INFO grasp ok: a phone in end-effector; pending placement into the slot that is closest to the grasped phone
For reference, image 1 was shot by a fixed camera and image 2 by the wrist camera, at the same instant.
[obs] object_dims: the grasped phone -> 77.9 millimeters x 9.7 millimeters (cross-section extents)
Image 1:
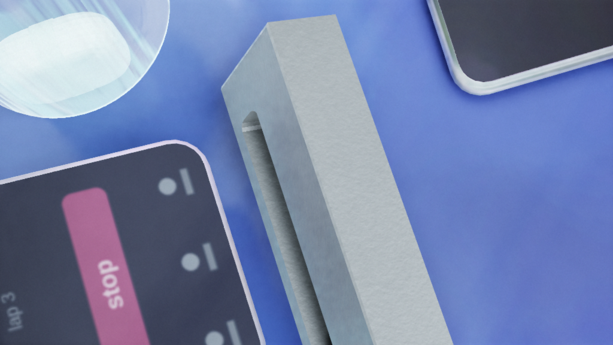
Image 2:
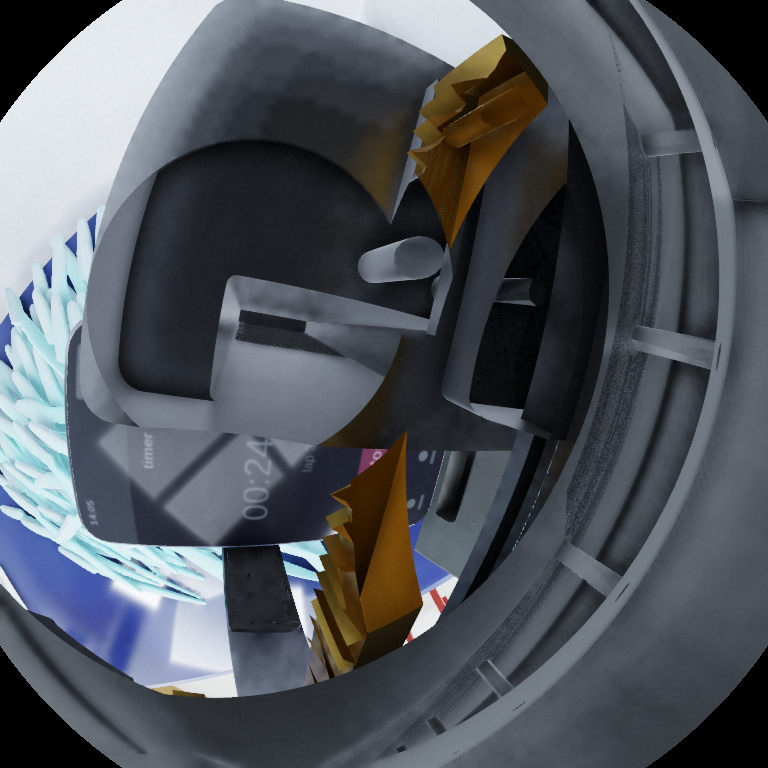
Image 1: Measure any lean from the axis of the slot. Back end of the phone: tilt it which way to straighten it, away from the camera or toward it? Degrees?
Toward the camera, 11°
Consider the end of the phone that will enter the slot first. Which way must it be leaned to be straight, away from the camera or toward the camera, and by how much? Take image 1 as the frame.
Away from the camera, 11°
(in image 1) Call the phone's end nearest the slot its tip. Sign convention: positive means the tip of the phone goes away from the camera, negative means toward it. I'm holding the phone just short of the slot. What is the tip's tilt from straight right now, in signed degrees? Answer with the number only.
-11
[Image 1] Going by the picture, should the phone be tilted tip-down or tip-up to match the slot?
tip-down
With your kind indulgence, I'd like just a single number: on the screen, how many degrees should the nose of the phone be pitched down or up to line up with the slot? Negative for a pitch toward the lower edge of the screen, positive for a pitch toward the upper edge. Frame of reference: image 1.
-3°
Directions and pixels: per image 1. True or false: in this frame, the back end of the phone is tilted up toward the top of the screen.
False
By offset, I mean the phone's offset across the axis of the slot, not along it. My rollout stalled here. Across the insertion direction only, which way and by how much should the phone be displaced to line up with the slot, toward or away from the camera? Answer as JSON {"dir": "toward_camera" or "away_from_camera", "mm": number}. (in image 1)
{"dir": "toward_camera", "mm": 3.4}
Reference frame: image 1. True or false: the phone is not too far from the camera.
False
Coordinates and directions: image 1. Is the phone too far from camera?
Yes
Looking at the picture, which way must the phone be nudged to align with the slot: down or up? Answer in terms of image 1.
Up
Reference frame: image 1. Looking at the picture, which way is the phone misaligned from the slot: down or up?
Down
